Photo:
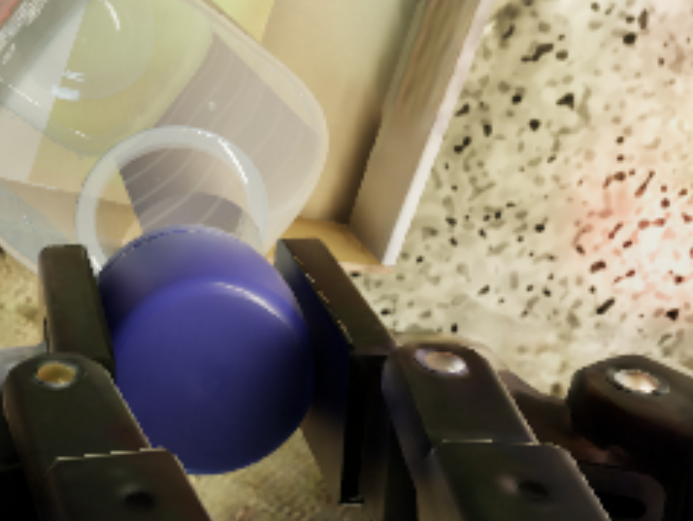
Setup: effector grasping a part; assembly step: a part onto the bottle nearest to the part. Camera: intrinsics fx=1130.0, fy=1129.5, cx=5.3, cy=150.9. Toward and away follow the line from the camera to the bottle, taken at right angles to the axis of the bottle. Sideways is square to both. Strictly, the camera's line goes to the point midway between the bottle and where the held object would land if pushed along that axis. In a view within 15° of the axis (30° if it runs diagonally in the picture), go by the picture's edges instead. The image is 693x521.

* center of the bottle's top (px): (191, 262)
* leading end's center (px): (181, 315)
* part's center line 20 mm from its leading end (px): (207, 377)
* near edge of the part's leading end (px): (145, 229)
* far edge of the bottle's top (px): (217, 323)
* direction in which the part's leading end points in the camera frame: [-0.01, -0.27, 0.96]
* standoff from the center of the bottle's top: 11.2 mm
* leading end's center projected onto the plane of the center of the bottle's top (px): (169, 283)
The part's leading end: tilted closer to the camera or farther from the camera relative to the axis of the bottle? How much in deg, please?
farther, 2 degrees
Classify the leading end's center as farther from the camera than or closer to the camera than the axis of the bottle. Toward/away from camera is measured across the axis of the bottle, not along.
farther
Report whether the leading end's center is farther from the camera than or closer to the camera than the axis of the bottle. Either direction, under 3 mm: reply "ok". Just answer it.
ok
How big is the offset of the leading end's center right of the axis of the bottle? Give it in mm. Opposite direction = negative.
-4.5
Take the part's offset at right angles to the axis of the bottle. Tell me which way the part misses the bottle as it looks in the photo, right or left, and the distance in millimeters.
Left, 4.5 millimeters
